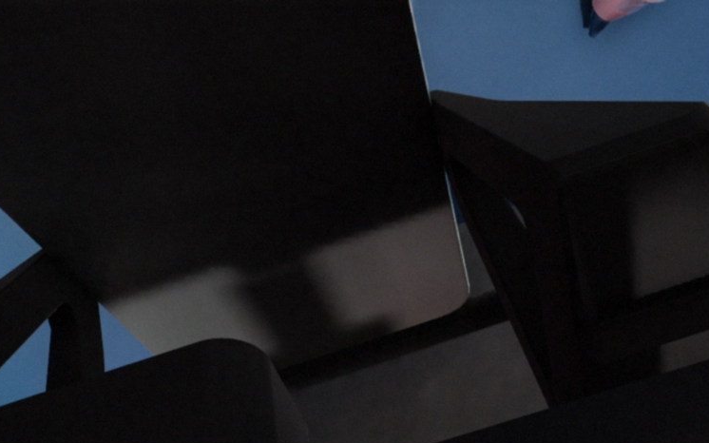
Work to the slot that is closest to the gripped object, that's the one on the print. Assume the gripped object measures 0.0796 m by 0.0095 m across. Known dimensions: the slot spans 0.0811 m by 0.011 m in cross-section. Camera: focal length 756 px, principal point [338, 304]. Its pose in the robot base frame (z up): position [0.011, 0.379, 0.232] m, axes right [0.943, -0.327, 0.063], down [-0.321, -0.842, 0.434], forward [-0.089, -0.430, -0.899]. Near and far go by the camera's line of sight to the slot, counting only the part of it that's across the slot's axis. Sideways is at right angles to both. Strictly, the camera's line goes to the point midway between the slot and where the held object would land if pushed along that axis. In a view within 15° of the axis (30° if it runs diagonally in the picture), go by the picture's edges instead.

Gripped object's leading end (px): [329, 339]
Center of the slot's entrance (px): [369, 348]
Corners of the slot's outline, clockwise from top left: [233, 376], [501, 286], [515, 318], [239, 409]
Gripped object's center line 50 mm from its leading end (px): [269, 236]
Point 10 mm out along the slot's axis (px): [362, 331]
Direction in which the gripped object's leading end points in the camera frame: [0.25, 0.49, 0.83]

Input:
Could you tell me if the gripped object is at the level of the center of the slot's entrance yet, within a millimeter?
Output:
No
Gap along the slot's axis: 10 mm
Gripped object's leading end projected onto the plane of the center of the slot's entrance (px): [338, 356]

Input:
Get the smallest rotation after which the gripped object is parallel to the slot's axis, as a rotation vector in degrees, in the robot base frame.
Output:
[-1, 0, 0]

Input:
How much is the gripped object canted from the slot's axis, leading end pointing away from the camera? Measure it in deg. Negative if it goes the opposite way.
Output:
0.6

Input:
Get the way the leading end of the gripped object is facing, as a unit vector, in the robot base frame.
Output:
[0.00, -0.85, -0.52]

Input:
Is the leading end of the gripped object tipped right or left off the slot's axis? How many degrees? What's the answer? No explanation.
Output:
Right, 0.4 deg

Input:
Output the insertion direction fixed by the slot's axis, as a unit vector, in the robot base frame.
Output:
[0.00, -0.86, -0.51]

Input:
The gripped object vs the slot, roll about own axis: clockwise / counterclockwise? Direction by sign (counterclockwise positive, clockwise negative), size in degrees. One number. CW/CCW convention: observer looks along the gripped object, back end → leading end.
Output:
-0.7
